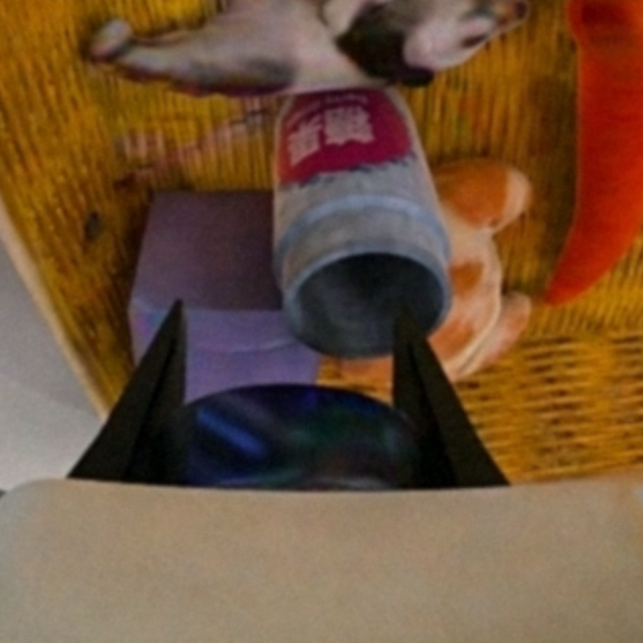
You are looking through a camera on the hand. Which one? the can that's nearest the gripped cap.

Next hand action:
Swing the gripped cap's back end 4 deg closer to the camera, pivoting on its leading end. Move the gripped cap 18.4 mm right and 4.8 mm farther from the camera. Then slide it straight on.
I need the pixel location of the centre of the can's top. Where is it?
(368, 308)
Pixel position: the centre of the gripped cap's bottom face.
(288, 447)
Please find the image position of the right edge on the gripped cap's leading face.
(417, 441)
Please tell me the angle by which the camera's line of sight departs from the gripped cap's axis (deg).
64
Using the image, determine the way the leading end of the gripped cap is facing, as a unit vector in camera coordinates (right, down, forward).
[0.04, -0.73, 0.68]
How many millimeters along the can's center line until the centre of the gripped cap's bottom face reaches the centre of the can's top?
38.6 mm
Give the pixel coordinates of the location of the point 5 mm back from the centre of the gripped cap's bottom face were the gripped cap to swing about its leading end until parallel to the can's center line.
(289, 470)
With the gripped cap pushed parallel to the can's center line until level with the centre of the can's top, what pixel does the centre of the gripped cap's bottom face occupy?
(287, 300)
